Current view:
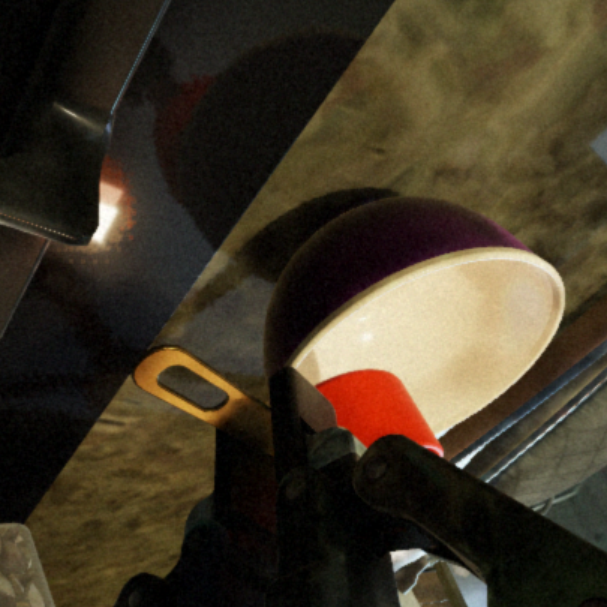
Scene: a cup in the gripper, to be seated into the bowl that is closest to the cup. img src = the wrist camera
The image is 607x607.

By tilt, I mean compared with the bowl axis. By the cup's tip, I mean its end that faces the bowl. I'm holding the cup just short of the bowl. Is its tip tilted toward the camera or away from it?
Toward the camera.
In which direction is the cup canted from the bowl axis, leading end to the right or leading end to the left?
left
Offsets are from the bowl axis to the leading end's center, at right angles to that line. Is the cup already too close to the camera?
Yes
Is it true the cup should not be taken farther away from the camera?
No
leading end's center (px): (332, 412)
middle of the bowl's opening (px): (420, 376)
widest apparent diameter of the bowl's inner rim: 311 px
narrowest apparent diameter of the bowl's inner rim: 147 px
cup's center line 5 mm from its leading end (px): (338, 423)
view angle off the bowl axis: 62°
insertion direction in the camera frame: [-0.35, -0.82, 0.44]
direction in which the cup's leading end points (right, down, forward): [-0.40, -0.82, 0.41]
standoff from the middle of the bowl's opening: 3.7 mm
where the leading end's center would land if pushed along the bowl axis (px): (329, 403)
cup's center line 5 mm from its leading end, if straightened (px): (337, 423)
